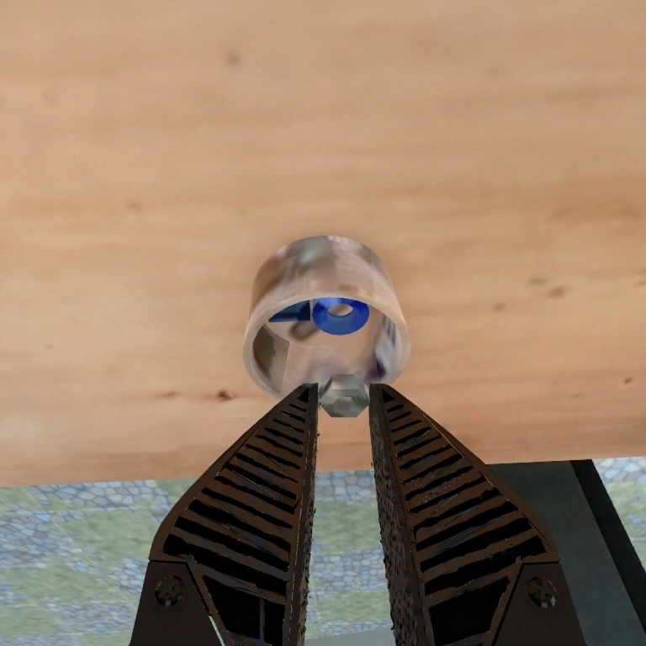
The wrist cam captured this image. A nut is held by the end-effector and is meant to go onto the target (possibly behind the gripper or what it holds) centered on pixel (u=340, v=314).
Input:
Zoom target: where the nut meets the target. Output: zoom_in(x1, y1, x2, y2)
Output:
zoom_in(230, 260, 390, 420)
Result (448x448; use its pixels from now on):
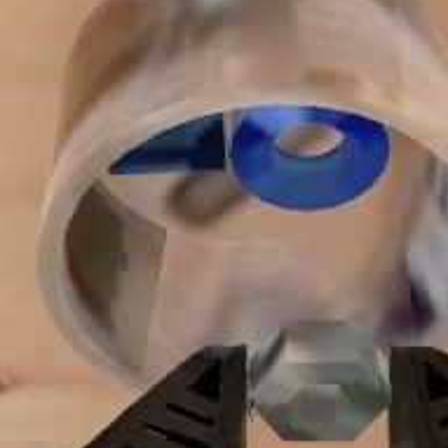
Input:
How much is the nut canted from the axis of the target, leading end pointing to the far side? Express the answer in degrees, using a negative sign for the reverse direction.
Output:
1
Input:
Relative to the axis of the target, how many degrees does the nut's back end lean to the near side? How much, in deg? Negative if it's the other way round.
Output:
1
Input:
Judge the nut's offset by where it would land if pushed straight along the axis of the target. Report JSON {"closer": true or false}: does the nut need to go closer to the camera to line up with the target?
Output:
{"closer": true}
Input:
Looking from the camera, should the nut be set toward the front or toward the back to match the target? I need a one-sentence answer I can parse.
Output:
It should be set toward the front.
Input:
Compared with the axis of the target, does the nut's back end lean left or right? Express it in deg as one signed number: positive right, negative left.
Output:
-1
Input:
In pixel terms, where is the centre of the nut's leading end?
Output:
[318, 361]
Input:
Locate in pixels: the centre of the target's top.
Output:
[309, 153]
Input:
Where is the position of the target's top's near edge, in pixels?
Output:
[306, 90]
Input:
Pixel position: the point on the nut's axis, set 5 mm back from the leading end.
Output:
[320, 403]
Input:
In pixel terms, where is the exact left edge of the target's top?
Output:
[229, 158]
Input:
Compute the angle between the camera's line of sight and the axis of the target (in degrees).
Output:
41 degrees
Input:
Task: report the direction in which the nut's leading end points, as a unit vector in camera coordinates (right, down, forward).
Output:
[0.00, -0.66, 0.75]
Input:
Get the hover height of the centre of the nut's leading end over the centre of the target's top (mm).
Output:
19.1 mm
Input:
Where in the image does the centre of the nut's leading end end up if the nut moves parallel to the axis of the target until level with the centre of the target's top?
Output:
[310, 218]
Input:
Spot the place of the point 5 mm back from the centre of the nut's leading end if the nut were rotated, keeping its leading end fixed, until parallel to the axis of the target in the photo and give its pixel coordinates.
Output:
[321, 403]
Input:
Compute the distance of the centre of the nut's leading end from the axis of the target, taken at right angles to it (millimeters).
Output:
9.0 mm
